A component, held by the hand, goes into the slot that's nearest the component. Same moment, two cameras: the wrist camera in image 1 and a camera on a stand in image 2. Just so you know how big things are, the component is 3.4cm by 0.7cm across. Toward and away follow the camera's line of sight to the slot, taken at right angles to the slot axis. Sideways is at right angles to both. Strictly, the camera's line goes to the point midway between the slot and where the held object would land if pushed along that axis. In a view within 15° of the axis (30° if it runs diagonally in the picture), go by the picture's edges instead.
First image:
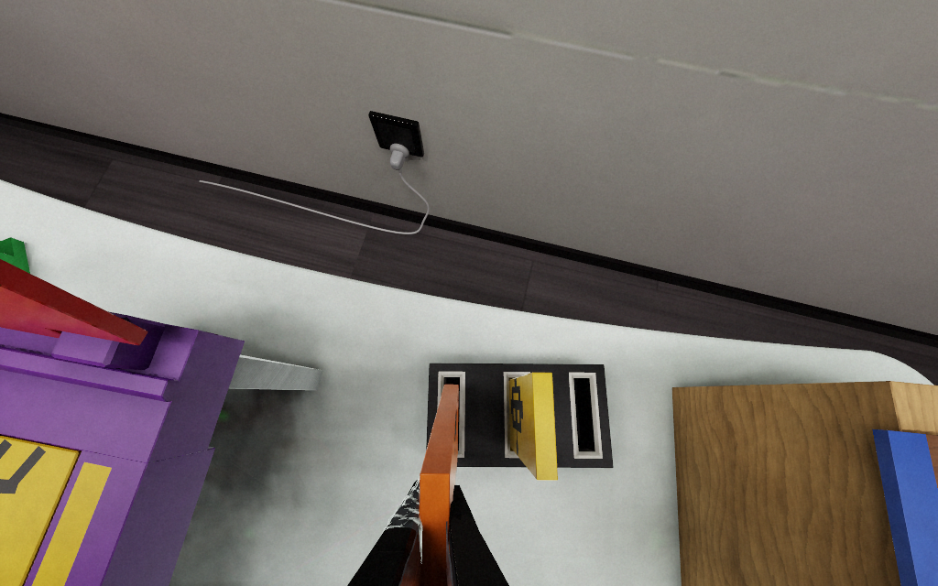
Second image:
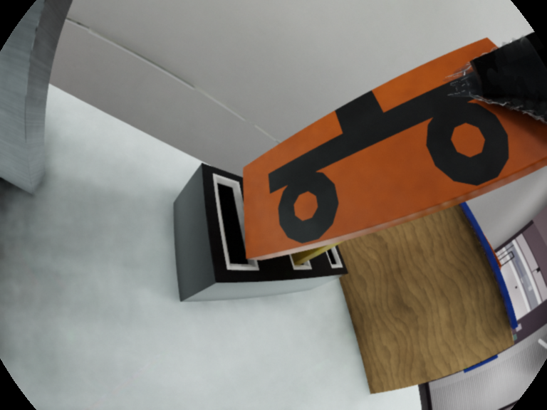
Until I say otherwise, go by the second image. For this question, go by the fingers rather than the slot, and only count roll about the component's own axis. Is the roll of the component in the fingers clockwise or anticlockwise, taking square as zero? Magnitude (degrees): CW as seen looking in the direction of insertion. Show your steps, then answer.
Across its leading end, its midline runs from (249, 170) to (253, 259)
Square in the fingers, that would run from (248, 169) to (254, 259)
So it's rolled about 1° clockwise
Answer: Clockwise, 1 degree
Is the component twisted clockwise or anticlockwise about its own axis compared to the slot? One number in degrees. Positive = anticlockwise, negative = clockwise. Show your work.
Across its leading end, its midline runs from (249, 170) to (253, 259)
Matched to the slot, that would run from (249, 170) to (253, 259)
So it's rolled about 0°
Answer: 0
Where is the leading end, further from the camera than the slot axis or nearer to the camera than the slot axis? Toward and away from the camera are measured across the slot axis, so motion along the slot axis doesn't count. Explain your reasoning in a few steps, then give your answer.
Leading end at (250, 211), slot at (233, 218)
Gap along the axis ≈ 9.6 mm
Pushed straight in, it lands at (235, 224)
Its miss has a component of 2.5 px nearer to the camera
Scale that way ≈ 1.75 px/mm
Offset = 2.5 / 1.75 = 1.4 mm
Answer: Nearer
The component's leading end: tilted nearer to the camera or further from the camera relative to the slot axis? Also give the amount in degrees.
Further, 9 degrees
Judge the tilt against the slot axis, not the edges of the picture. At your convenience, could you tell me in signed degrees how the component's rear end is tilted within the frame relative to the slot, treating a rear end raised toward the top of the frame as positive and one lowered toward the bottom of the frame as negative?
-11°
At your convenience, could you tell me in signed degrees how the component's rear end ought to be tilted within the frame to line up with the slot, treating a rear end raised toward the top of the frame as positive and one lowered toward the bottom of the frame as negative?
+11°
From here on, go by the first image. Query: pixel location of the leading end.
(450, 419)
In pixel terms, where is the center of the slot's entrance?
(451, 413)
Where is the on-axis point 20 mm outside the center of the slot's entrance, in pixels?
(449, 415)
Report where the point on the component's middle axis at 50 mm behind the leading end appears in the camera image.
(444, 466)
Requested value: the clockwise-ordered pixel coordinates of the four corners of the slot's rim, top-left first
(441, 374), (462, 375), (460, 453), (439, 453)
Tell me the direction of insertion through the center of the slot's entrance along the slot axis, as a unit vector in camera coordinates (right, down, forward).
[0.00, 0.27, 0.96]
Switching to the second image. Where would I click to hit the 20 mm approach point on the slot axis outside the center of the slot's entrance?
(267, 188)
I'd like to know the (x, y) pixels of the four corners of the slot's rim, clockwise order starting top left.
(216, 177), (236, 184), (254, 265), (230, 264)
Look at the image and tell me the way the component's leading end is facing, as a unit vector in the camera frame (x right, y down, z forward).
[-0.72, 0.31, 0.62]
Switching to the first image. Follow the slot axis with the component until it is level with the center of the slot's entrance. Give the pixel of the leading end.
(451, 418)
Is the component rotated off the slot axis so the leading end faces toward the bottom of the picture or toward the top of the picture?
Up
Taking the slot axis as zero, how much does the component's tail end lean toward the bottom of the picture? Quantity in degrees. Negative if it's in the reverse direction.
14
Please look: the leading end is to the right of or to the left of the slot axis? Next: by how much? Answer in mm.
Right, 0.3 mm
